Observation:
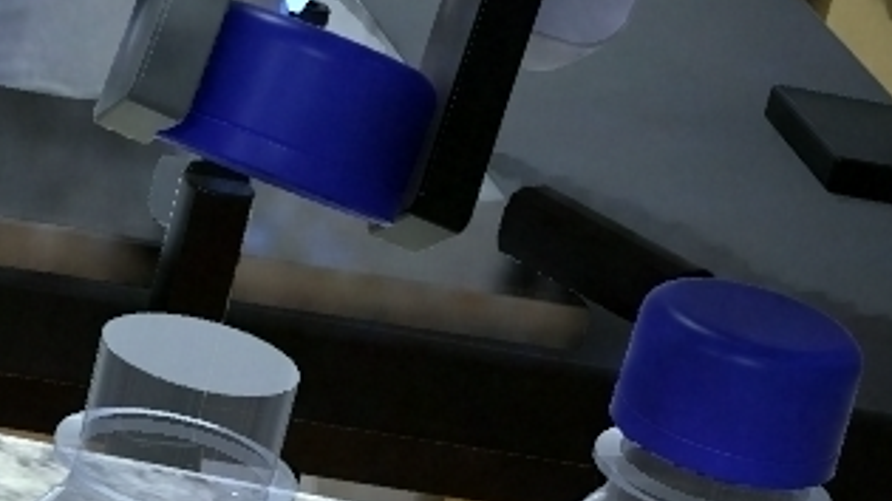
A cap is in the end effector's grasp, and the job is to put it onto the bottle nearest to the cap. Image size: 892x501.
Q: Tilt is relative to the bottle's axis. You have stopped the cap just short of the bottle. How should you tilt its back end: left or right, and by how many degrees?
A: Left, 7°
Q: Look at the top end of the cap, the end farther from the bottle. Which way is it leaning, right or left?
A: Right
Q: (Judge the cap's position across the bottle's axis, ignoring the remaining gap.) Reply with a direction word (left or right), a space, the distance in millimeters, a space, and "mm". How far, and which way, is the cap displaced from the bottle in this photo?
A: right 3.0 mm
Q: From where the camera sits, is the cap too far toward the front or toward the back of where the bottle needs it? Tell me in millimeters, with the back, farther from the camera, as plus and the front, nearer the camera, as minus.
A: -8.7 mm
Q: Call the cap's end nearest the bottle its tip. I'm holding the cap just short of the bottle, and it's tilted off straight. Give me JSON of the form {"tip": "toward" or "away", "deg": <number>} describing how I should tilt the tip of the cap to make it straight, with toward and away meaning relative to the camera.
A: {"tip": "away", "deg": 19}
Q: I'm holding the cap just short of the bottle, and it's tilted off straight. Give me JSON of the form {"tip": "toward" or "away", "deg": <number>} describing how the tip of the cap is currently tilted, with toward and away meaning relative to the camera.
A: {"tip": "toward", "deg": 19}
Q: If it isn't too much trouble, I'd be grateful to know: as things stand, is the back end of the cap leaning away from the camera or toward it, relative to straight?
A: Away
